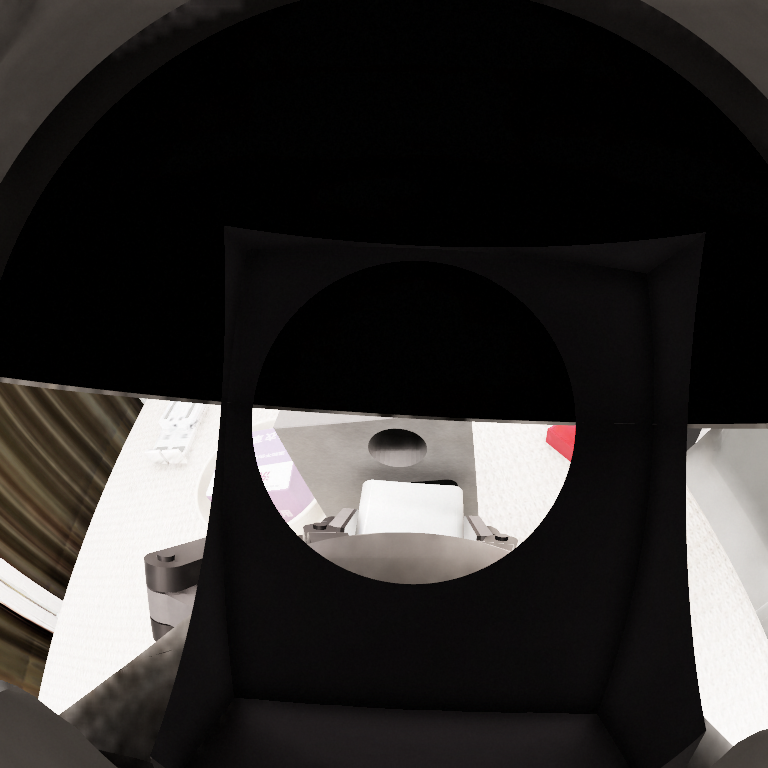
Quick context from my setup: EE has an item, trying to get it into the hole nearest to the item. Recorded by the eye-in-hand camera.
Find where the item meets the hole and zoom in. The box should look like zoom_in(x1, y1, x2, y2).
zoom_in(330, 390, 510, 570)
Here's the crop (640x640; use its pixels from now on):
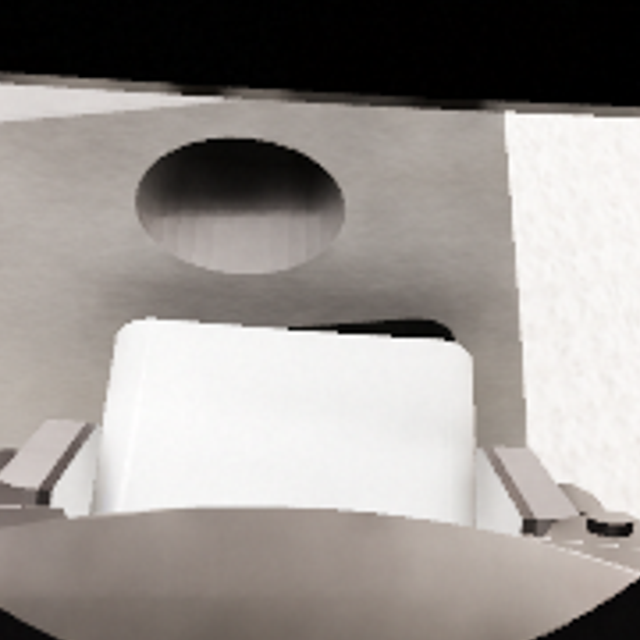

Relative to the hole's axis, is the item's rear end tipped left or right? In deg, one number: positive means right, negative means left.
-1

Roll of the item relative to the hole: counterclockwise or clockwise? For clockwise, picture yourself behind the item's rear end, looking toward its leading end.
clockwise

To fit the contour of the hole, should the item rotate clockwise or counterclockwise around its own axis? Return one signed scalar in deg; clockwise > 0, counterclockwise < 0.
-13

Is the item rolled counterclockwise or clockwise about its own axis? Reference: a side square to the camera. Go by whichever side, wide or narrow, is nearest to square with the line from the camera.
clockwise

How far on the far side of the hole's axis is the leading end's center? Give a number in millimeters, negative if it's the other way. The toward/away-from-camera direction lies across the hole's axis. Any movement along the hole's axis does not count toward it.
-10

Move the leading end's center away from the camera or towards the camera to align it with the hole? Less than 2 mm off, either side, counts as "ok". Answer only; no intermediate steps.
away

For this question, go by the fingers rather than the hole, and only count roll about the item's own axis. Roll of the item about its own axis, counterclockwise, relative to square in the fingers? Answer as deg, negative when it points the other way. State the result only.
-1

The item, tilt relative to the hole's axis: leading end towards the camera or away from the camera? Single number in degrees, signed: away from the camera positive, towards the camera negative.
-1

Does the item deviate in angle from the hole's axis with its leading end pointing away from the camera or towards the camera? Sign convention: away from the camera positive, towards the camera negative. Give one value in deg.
-1

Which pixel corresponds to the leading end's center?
(291, 379)

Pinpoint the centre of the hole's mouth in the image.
(290, 380)

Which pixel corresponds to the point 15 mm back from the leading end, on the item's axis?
(284, 471)

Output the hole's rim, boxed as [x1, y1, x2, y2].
[106, 314, 464, 434]

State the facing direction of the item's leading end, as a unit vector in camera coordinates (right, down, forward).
[0.10, -0.66, 0.75]

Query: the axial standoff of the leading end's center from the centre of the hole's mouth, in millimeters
6 mm

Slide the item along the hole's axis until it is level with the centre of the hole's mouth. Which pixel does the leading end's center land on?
(292, 344)
